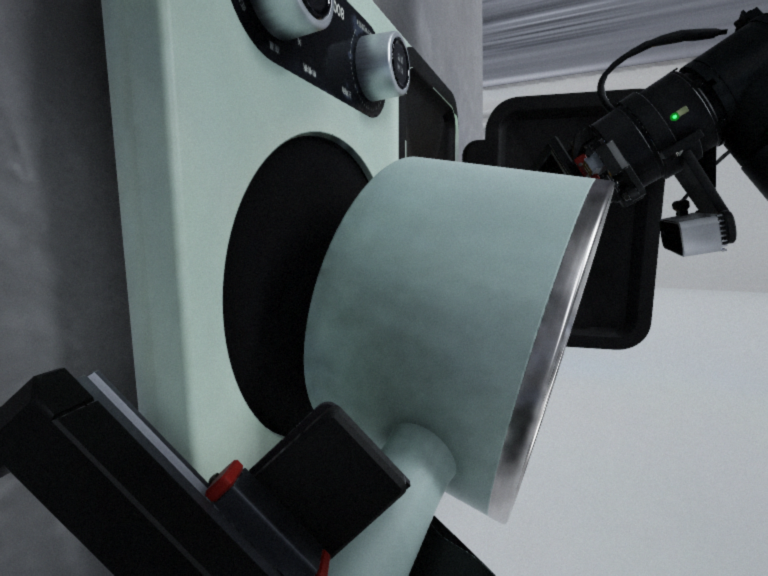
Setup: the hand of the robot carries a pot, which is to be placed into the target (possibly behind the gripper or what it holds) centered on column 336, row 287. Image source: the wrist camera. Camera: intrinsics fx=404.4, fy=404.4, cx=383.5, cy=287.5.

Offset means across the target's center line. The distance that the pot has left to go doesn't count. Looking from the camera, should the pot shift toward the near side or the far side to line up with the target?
Near side

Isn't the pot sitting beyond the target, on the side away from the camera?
Yes

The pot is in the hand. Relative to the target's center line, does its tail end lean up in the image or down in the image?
Down

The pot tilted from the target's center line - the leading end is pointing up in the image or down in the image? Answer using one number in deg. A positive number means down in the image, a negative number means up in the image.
-13

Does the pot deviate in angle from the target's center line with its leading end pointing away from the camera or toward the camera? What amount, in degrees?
Away, 2°

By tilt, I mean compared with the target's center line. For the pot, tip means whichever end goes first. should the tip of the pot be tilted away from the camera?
no
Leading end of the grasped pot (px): [392, 297]
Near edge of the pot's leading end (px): [311, 291]
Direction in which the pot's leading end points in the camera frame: [-0.86, -0.27, 0.44]
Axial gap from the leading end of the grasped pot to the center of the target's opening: 23 mm
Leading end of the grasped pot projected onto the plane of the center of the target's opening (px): [356, 294]
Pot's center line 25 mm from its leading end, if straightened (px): [434, 300]
